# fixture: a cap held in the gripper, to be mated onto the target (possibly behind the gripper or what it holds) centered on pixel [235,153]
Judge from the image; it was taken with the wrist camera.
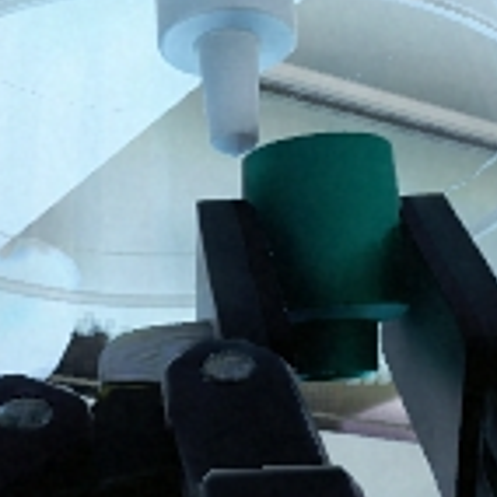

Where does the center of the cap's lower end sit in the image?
(315, 150)
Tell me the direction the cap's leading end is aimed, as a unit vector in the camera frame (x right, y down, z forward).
[-0.05, -0.96, 0.27]
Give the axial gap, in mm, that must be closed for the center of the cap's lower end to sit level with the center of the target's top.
1.5 mm
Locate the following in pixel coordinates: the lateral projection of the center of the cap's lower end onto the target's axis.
(235, 163)
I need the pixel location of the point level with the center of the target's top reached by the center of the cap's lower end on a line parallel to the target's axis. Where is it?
(314, 139)
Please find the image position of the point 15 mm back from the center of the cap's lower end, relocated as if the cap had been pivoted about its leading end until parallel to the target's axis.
(326, 265)
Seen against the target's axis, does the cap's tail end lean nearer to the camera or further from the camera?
further
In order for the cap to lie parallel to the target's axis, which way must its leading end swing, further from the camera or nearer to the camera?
further
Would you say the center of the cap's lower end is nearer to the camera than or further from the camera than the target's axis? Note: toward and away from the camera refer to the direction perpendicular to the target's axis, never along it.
nearer
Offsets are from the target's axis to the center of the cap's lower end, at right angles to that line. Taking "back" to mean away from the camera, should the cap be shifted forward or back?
back
